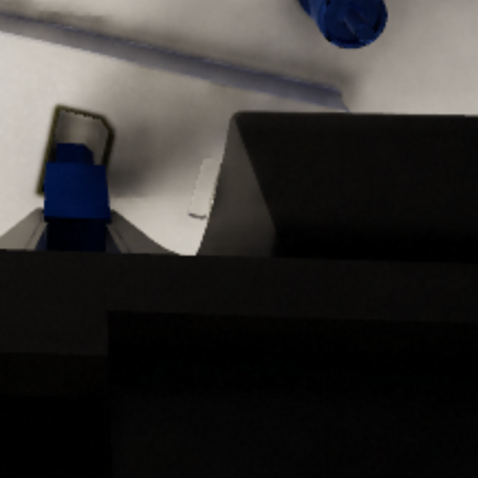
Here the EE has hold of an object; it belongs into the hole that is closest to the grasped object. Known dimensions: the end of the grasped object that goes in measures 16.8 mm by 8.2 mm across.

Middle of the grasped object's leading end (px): (74, 178)
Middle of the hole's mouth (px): (76, 157)
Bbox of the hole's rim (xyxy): [43, 112, 108, 200]
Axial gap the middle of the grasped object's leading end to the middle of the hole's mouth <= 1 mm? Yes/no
Yes
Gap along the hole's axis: 0.3 mm
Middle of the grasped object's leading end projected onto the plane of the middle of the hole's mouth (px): (74, 177)
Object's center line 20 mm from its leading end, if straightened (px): (73, 245)
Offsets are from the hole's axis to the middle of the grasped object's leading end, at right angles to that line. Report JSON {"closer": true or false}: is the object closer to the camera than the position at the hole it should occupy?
{"closer": false}
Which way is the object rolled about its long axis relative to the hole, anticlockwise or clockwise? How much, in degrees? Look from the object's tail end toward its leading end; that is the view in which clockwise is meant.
Anticlockwise, 11°
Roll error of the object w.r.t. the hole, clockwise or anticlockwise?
Anticlockwise
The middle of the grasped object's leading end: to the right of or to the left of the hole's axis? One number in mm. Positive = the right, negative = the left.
-0.3
